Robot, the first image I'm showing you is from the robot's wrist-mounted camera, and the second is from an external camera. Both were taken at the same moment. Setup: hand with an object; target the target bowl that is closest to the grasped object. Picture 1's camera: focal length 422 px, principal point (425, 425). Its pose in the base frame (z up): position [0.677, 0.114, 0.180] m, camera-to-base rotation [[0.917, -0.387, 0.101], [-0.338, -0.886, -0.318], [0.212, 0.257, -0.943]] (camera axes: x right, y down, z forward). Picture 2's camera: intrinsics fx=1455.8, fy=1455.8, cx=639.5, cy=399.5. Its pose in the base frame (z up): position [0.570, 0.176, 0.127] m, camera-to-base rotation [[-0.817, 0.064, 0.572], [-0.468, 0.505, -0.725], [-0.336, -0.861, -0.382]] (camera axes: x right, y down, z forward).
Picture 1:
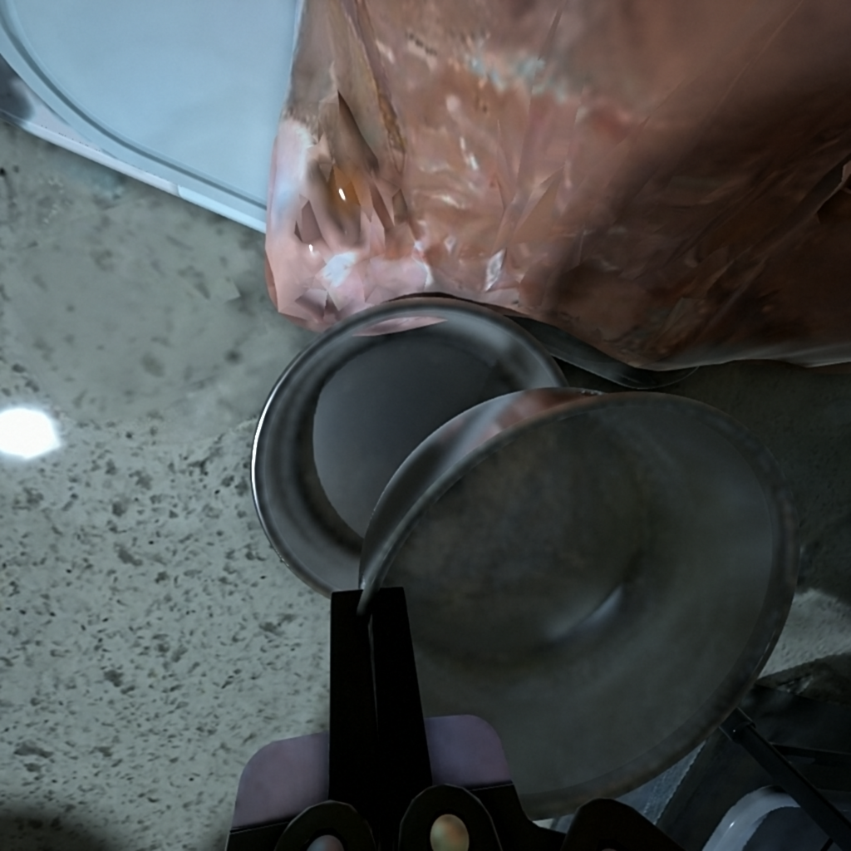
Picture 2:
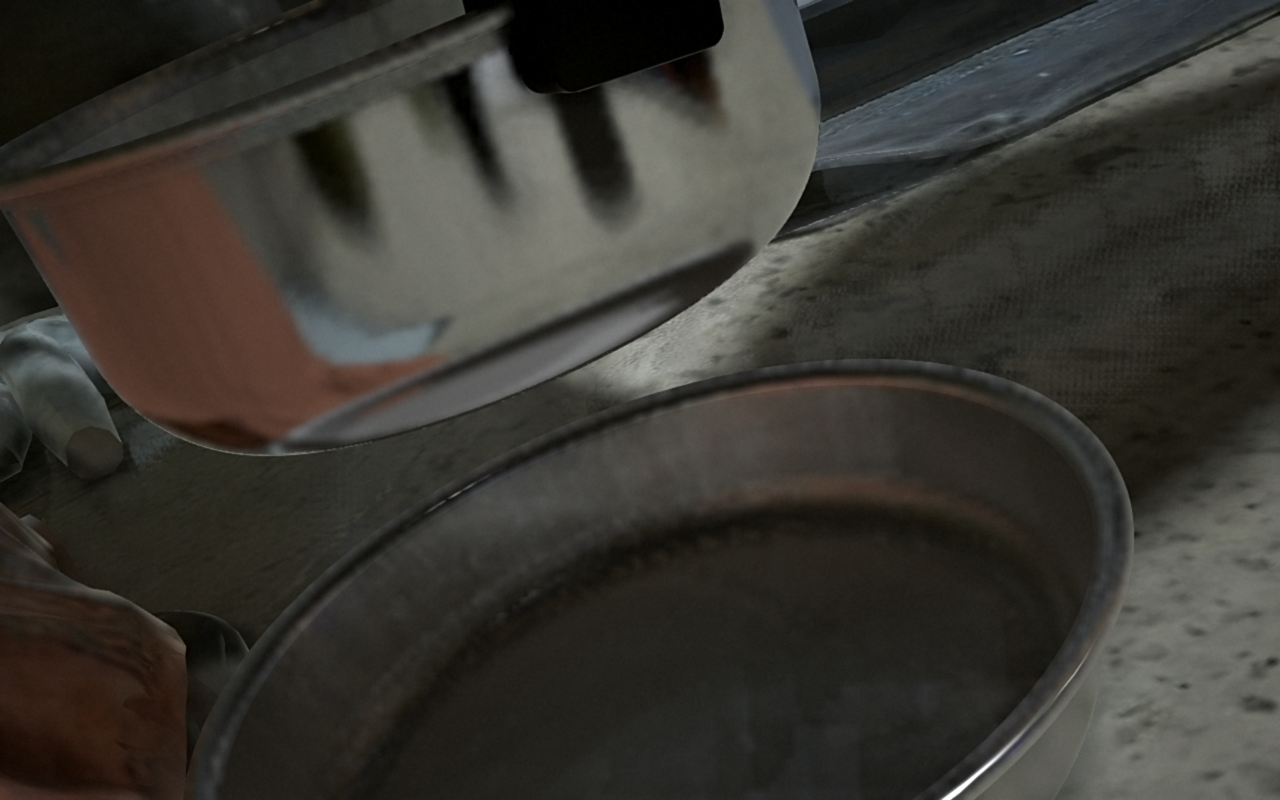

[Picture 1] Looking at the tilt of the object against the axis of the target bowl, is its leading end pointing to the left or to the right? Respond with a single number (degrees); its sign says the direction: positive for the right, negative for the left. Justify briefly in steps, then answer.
Leading end at (518, 540)
30 mm back along its center line: (569, 600)
If it were straight, that would be at (568, 601)
The difference has a component of 1.1 px to the right
At about 3.63 px/mm, that's 1.1 / 3.63 = 0.3 mm
Its back end leans asin(0.3 / 30) = 1° that way, so its leading end points to the left
=> -1
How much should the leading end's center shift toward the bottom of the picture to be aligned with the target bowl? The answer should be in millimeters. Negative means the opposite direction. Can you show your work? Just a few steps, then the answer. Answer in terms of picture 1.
Leading end at (518, 540), target bowl at (429, 473)
Gap along the axis ≈ 40.8 mm
Pushed straight in, it lands at (477, 489)
Its miss has a component of 19.7 px toward the bottom of the picture
Scale that way ≈ 2.3 px/mm
Offset = 19.7 / 2.3 = 8.6 mm
=> -8.6
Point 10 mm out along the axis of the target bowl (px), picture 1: (435, 483)
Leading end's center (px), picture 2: (495, 293)
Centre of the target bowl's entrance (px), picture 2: (633, 591)
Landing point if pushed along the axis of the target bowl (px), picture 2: (595, 531)
